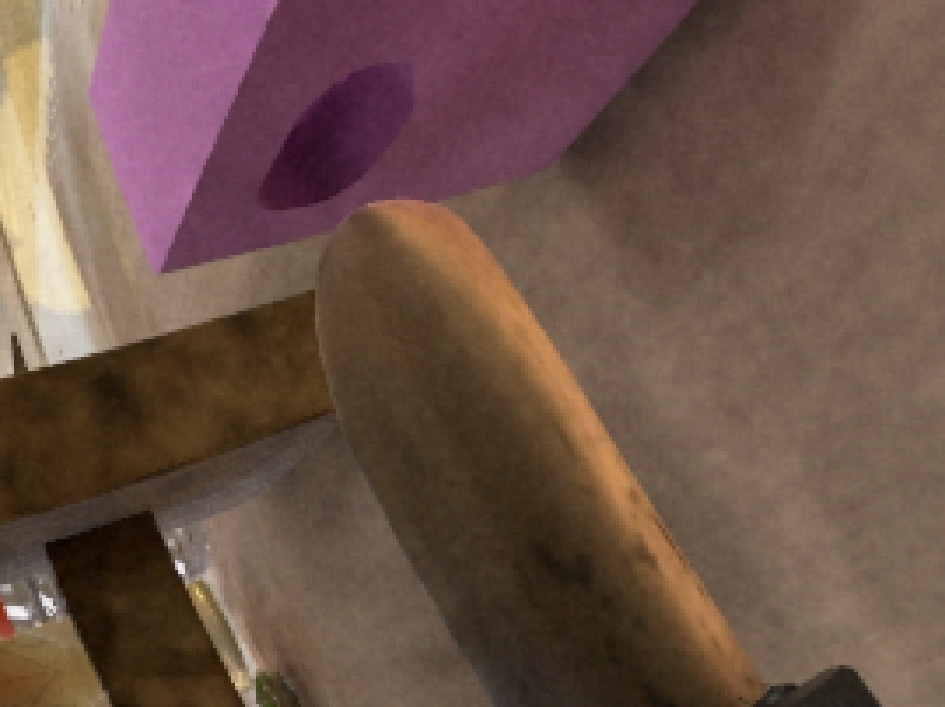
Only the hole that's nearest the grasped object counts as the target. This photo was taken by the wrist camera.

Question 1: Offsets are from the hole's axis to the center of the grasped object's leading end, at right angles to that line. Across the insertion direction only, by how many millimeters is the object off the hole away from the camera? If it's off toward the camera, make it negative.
+2 mm

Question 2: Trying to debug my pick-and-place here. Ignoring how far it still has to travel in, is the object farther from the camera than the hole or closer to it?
Farther

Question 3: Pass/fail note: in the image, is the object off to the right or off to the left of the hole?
Off to the left

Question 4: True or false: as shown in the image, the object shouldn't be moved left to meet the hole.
True
